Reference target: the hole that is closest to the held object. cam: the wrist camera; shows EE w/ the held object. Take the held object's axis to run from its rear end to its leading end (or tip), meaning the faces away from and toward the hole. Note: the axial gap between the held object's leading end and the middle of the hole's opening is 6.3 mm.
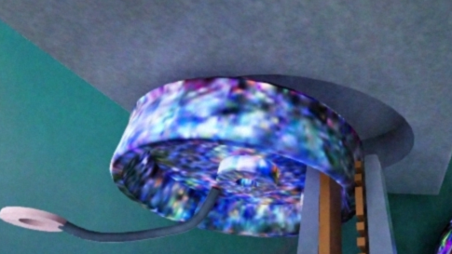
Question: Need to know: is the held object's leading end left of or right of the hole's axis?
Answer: Left
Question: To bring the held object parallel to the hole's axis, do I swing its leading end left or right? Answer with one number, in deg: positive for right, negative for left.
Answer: 0.7
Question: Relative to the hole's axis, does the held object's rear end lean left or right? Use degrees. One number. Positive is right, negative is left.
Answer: 0.7
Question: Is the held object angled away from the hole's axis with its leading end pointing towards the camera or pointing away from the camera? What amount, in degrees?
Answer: 8.7° away
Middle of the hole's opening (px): [302, 138]
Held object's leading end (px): [254, 146]
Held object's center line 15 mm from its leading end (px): [246, 186]
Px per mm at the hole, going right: 2.8
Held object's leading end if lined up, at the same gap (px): [299, 154]
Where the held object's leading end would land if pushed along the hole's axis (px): [258, 129]
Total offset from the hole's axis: 15.6 mm
